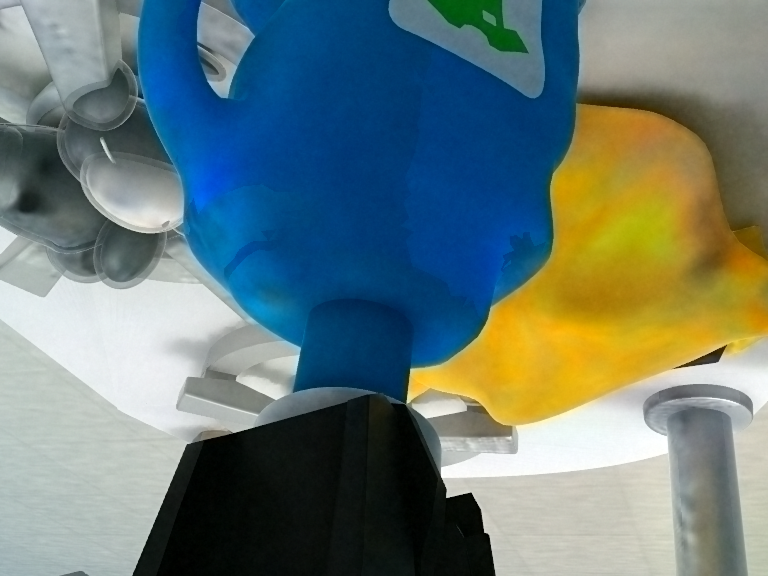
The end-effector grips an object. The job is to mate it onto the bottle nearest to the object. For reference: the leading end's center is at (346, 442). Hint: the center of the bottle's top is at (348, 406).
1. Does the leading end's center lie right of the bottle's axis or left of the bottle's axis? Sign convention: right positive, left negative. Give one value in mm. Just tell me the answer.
0.4

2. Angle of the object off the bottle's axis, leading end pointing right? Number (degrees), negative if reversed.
-0.9

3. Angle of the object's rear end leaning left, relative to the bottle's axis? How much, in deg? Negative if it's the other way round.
-0.9

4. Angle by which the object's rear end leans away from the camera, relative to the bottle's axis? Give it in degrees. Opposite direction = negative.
-11.4

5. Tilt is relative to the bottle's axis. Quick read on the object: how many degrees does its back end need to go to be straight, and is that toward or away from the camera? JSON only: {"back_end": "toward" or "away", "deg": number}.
{"back_end": "away", "deg": 11.4}
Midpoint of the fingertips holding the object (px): (364, 464)
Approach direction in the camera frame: [0.11, -0.84, 0.53]
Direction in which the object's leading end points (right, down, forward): [0.07, -0.72, 0.69]
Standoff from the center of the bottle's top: 5.2 mm
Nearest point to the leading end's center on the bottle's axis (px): (343, 442)
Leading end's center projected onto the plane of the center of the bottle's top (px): (351, 406)
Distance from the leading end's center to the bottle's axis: 0.4 mm
